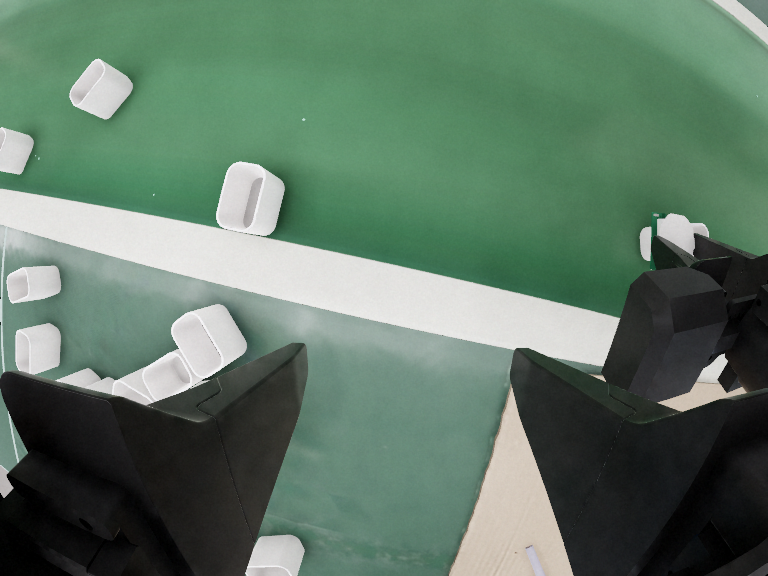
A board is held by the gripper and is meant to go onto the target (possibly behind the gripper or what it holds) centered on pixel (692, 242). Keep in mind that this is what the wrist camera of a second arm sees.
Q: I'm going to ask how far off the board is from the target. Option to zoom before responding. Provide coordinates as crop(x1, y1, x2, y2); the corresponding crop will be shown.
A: crop(600, 140, 760, 300)
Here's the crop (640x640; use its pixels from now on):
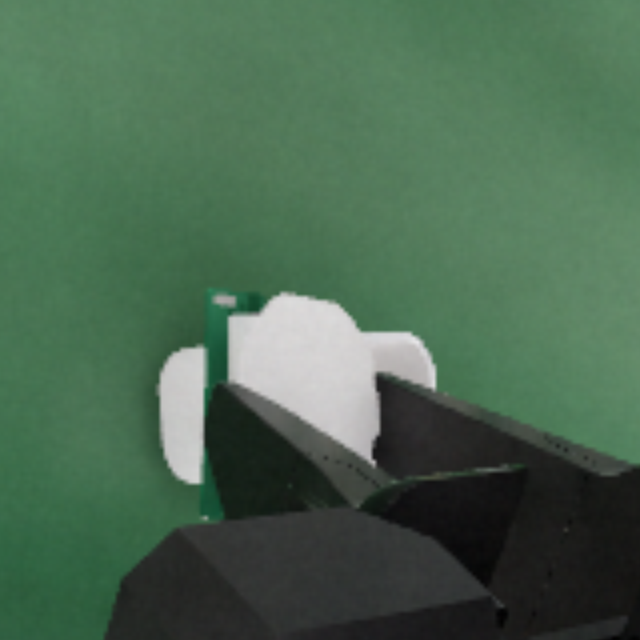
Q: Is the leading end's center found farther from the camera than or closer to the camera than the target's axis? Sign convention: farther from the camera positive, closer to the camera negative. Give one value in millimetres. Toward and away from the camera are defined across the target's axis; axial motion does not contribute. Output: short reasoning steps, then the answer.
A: Leading end at [276, 410], target at [368, 409]
Gap along the axis ≈ 3.6 mm
Pushed straight on, it lands at [263, 411]
Its miss has a component of 104.7 px closer to the camera
Scale that way ≈ 3.68 px/mm
Offset = 104.7 / 3.68 = 28.5 mm
So: -28.5
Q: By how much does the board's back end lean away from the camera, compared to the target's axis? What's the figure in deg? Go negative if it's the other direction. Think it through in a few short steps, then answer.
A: If it were straight, the board would be seen about 42° from end-on
It's seen about 43° from end-on
Its back end leans 43 - 42 = 1° farther from the camera, so its leading end points closer to the camera
So: 1
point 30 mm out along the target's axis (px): [482, 406]
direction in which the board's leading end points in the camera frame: [0.01, -0.09, 1.00]
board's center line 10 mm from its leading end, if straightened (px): [313, 409]
